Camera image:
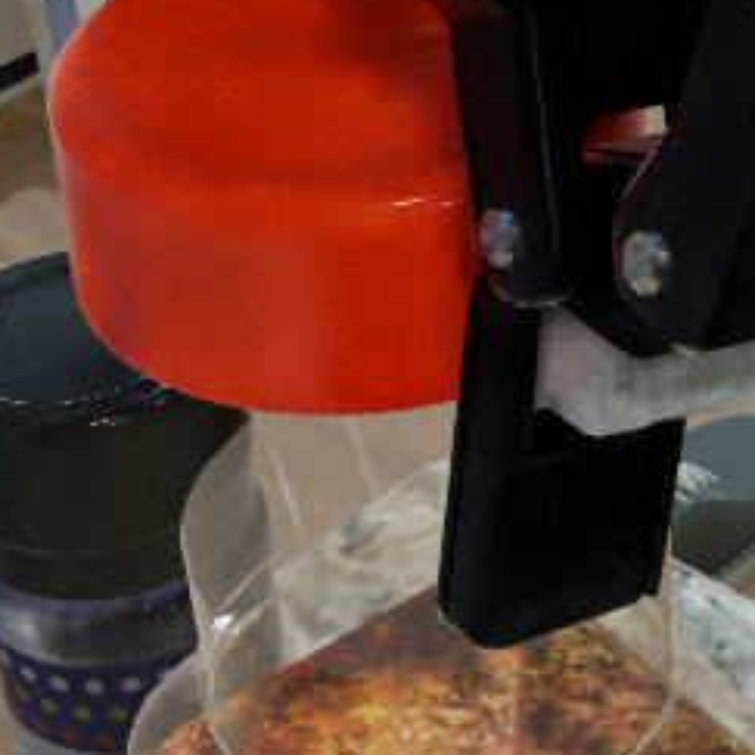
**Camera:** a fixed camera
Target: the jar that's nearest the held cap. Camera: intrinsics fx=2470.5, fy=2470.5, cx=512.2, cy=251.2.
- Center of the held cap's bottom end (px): (367, 240)
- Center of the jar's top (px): (425, 504)
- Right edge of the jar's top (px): (668, 472)
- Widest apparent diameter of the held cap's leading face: 586 px
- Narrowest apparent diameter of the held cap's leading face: 322 px
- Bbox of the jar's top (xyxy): [180, 356, 665, 678]
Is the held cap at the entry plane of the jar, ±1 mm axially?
No
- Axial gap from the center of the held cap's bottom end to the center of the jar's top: 32 mm
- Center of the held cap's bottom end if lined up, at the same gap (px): (395, 256)
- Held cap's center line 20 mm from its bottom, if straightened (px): (345, 65)
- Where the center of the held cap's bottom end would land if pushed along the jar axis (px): (399, 487)
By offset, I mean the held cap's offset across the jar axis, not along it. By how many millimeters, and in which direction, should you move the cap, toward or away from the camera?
3 mm toward the camera
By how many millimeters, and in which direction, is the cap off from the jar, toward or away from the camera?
3 mm away from the camera
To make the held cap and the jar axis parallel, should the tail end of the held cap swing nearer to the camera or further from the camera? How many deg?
Nearer, 1°
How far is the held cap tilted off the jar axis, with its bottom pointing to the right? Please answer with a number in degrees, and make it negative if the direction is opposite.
-1
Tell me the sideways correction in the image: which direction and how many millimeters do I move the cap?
Right, 2 mm
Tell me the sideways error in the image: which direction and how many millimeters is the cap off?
Left, 2 mm
